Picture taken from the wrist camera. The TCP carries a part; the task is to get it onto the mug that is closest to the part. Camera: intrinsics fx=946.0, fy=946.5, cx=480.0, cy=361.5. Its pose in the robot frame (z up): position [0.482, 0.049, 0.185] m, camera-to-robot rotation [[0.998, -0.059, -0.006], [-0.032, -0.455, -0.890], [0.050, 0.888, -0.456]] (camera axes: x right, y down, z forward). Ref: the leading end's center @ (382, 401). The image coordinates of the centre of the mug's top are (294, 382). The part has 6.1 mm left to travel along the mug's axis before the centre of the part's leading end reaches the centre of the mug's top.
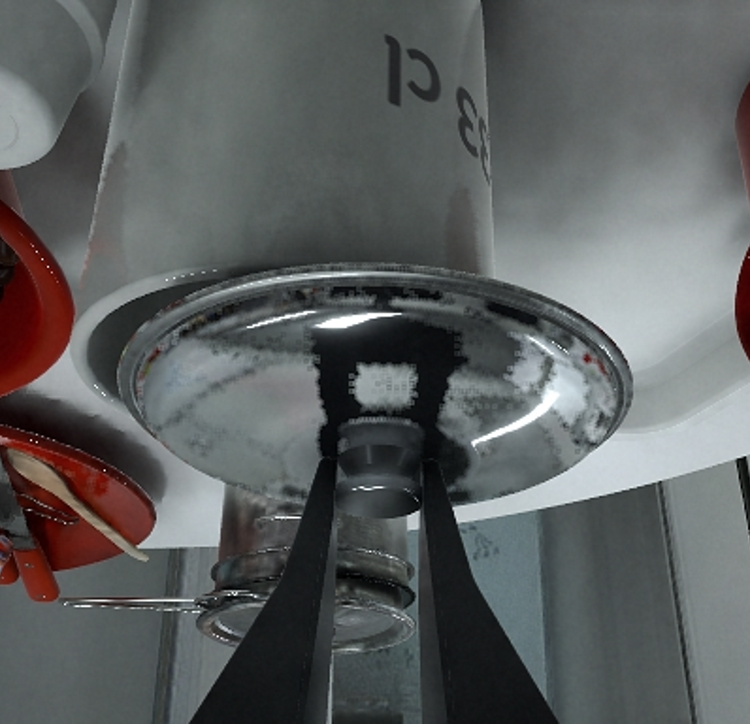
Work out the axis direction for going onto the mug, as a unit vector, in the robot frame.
[0.00, 0.00, -1.00]

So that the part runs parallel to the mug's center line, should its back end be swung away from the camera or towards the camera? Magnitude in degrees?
Away, 1 degree

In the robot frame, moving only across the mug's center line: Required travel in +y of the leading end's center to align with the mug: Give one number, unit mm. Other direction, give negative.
-1.9

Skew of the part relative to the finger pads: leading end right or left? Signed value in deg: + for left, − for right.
-1

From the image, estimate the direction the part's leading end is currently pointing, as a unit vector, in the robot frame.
[0.03, -0.03, -1.00]

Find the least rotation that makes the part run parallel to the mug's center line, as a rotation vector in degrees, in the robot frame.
[1, 2, 0]

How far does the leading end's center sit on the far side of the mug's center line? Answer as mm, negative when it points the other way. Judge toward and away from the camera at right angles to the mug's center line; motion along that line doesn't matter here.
-4.8

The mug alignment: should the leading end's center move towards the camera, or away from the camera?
Away
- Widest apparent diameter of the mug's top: 427 px
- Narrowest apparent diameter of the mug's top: 186 px
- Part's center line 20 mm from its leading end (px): (378, 501)
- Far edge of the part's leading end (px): (371, 490)
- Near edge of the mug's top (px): (286, 269)
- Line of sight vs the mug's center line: 64 degrees
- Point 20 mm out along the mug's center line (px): (290, 479)
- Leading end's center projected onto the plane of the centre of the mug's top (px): (381, 373)
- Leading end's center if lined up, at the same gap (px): (293, 411)
